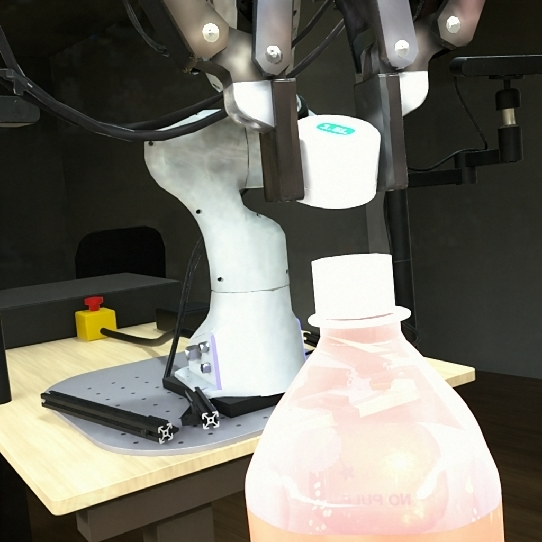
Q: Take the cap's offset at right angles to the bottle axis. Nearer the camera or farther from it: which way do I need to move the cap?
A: Nearer the camera.
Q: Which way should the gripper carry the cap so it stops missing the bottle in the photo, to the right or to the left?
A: It should carry it to the right.
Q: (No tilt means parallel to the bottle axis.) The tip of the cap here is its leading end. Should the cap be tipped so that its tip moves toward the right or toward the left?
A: Its tip should move toward the right.
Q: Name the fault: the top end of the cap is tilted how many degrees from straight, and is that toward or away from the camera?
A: 25.4 degrees toward the camera
